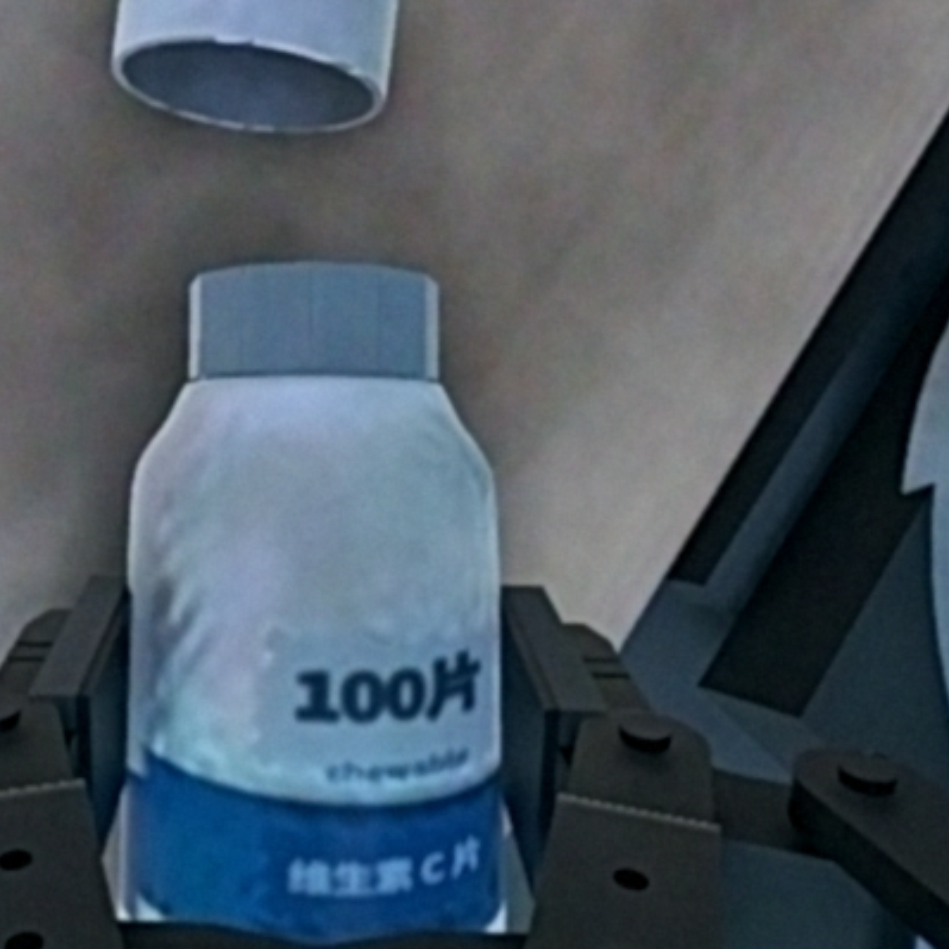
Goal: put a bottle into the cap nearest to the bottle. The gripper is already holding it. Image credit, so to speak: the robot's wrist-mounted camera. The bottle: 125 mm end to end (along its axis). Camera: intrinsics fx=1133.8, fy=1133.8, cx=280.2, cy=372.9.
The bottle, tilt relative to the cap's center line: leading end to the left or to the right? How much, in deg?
7° left
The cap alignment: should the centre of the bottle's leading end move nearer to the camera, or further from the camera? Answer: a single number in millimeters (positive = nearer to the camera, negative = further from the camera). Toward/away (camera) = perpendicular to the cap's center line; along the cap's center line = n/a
1
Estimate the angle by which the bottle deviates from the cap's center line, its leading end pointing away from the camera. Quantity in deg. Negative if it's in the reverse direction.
1
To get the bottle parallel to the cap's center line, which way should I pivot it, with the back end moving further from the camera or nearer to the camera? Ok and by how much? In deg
1° further
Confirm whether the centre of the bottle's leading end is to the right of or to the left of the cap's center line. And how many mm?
12 mm right
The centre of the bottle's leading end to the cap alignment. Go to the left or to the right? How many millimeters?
12 mm left
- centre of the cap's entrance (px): (247, 89)
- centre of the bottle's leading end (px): (313, 284)
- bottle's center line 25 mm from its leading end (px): (312, 468)
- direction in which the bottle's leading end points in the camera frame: [0.01, -1.00, 0.09]
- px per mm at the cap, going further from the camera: 2.3
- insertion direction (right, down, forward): [0.12, -0.99, 0.07]
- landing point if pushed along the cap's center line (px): (335, 103)
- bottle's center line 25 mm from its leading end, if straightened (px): (291, 467)
